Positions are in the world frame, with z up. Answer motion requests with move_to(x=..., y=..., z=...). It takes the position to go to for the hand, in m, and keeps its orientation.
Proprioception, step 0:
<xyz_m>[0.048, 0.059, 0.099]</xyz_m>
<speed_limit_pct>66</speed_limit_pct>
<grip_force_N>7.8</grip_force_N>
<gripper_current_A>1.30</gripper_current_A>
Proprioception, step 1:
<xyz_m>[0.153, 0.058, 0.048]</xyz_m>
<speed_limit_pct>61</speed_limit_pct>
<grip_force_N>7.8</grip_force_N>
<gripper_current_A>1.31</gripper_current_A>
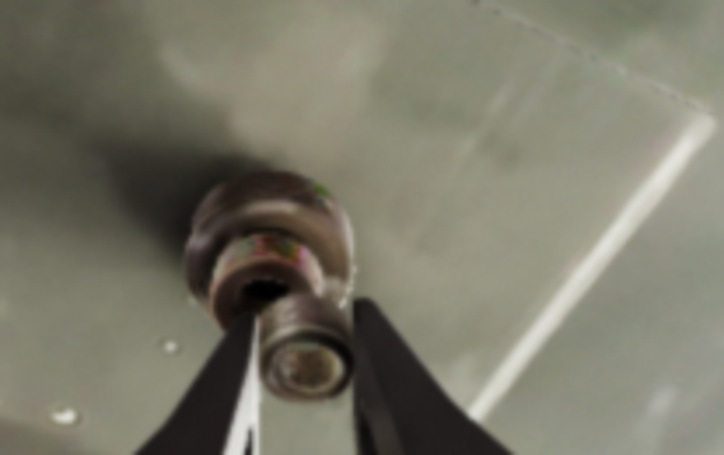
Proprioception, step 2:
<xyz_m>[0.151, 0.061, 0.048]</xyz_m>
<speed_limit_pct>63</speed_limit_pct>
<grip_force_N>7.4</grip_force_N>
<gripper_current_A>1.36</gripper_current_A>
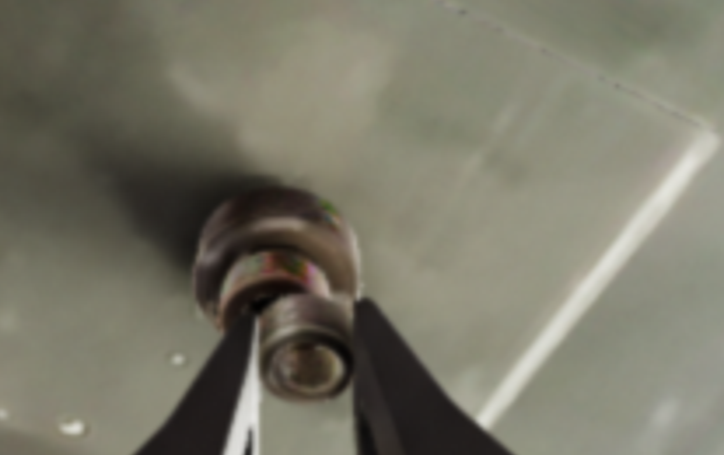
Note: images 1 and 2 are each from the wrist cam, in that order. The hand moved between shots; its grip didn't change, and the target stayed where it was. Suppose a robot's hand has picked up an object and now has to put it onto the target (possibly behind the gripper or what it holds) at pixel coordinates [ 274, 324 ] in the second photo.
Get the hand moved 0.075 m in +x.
move_to(x=0.226, y=0.061, z=0.048)
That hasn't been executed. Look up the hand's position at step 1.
[0.153, 0.058, 0.048]
